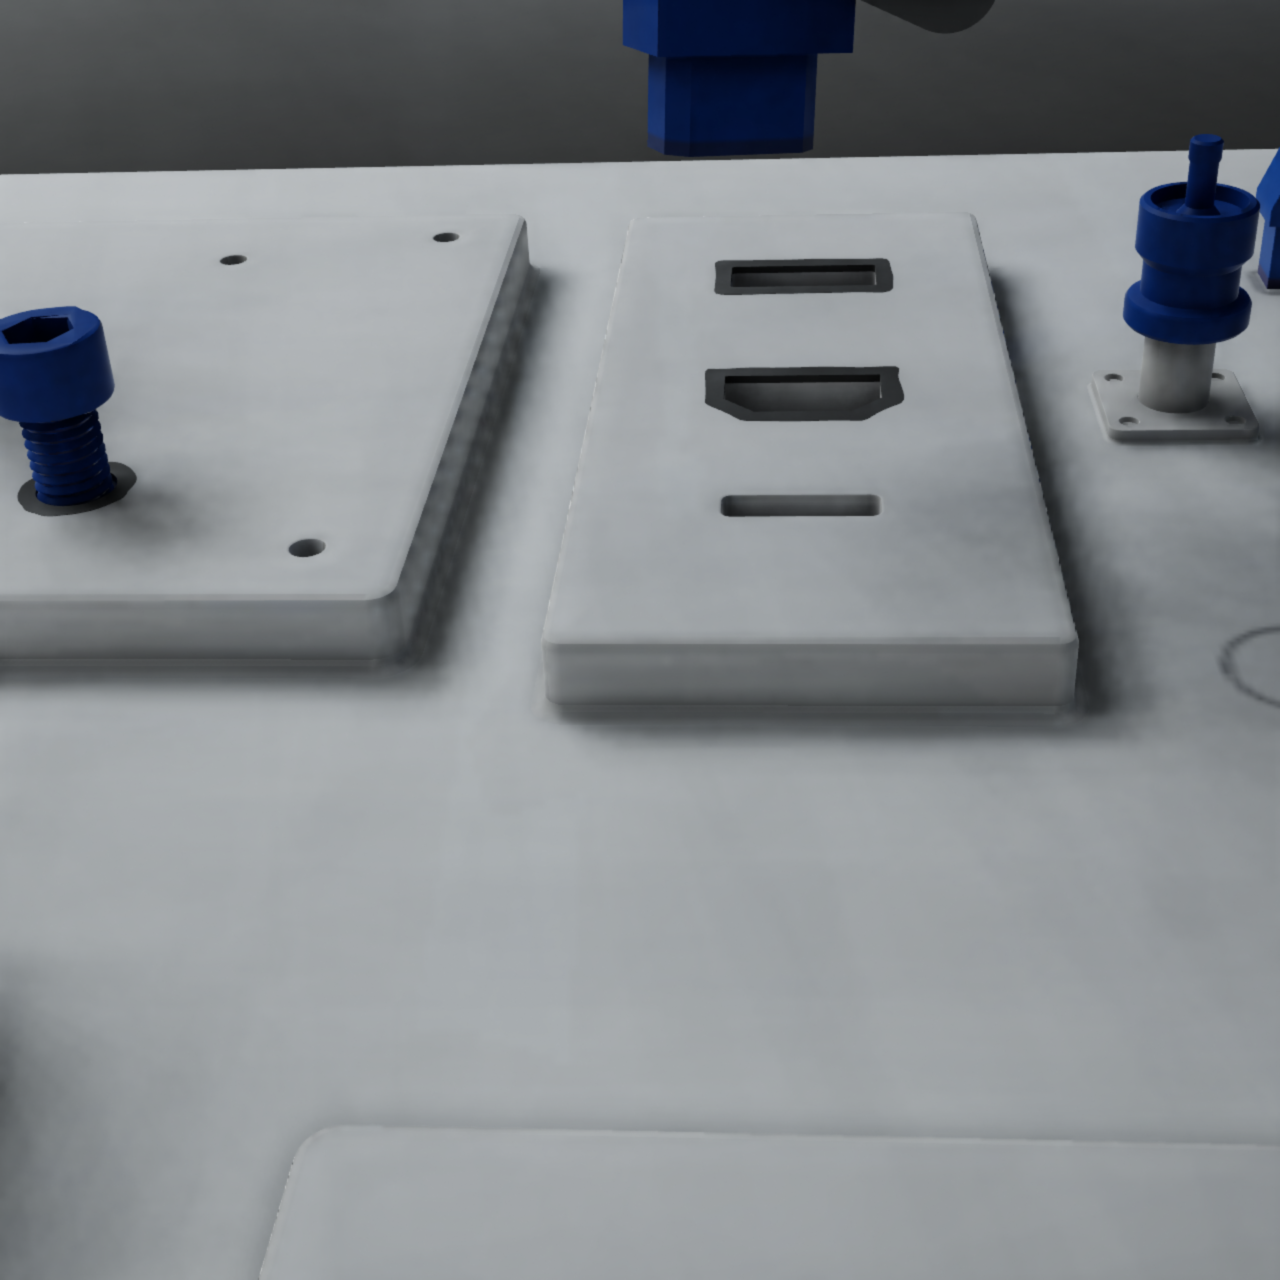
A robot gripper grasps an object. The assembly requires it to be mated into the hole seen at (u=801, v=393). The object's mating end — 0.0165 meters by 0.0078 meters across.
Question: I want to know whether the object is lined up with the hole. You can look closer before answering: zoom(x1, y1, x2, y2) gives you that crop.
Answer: zoom(330, 0, 1040, 710)
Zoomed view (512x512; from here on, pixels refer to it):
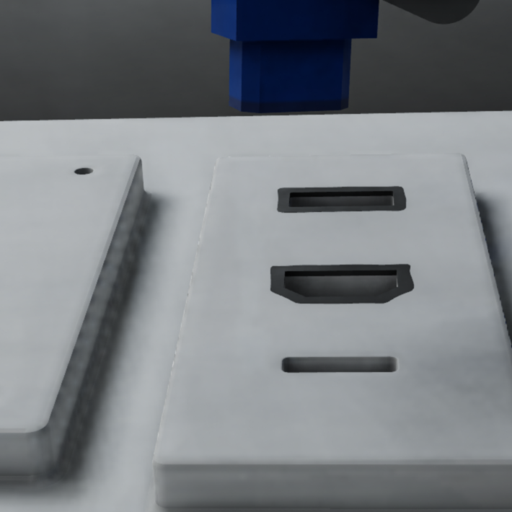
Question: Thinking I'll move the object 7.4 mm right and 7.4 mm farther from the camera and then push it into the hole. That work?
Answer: No. Tilt the object's back end 3° left and 9° closer to the camera, pivoting on its lower end. Roll it 22° clockwise, as seen from its back end. Then make that move, and guide it straight in.
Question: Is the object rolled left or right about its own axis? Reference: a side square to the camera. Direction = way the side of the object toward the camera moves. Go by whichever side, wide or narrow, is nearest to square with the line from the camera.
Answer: Right
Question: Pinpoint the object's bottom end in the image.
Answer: [290, 107]
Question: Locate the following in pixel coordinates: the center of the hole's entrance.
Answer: [340, 283]
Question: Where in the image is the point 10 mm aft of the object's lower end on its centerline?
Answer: [293, 35]
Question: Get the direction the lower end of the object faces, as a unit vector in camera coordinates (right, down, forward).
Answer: [-0.01, 0.92, 0.40]
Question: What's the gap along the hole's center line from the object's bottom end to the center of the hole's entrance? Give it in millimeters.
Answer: 31.5 mm
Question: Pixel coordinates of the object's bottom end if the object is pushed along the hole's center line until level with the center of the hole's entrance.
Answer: [294, 304]
